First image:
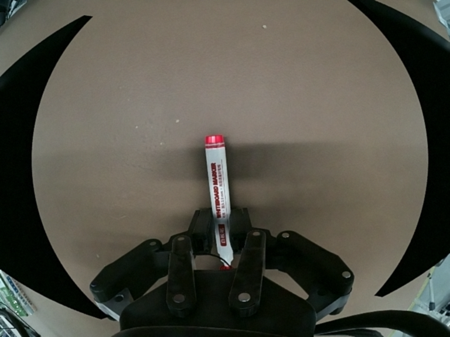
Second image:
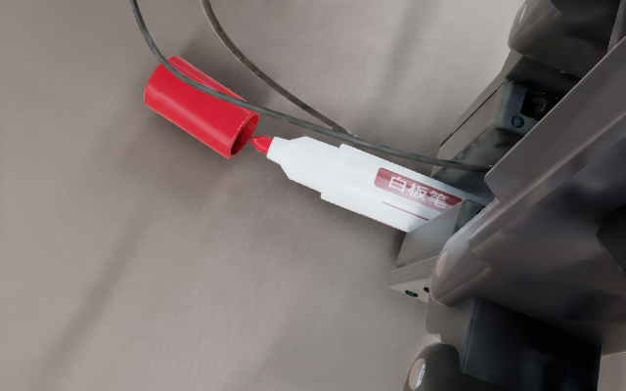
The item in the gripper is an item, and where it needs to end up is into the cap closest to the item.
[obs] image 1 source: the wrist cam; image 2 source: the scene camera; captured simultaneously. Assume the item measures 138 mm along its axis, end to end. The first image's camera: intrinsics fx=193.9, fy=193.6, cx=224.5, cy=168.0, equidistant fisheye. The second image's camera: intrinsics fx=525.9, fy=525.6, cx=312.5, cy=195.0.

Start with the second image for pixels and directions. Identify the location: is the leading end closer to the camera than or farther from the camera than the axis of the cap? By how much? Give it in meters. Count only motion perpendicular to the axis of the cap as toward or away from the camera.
closer, 0.0018 m

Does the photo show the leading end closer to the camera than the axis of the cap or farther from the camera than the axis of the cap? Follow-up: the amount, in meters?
closer, 0.0018 m

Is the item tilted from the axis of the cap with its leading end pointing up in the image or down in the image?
down

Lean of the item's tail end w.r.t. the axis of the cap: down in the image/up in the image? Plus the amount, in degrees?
up, 12°

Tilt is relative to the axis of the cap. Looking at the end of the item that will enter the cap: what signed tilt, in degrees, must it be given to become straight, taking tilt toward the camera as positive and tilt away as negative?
-2°

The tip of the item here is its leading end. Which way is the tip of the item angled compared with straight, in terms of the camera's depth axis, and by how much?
Toward the camera, 2°
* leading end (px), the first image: [227, 268]
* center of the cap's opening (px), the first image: [227, 269]
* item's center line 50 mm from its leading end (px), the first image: [223, 229]
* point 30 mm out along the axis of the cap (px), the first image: [230, 247]
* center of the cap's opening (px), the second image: [244, 134]
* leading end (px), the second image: [251, 139]
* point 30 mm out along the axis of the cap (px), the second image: [332, 192]
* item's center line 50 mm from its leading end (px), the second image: [417, 204]
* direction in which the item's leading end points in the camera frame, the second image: [-0.93, -0.37, 0.03]
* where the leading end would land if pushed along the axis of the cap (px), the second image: [243, 134]
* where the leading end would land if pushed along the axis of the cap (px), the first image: [227, 270]

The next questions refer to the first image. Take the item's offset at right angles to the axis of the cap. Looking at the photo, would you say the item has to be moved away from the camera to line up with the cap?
Yes

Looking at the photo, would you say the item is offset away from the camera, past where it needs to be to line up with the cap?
No

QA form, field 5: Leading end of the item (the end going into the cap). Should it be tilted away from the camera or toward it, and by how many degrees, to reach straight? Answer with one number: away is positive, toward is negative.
-2°

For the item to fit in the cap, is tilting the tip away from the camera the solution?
No
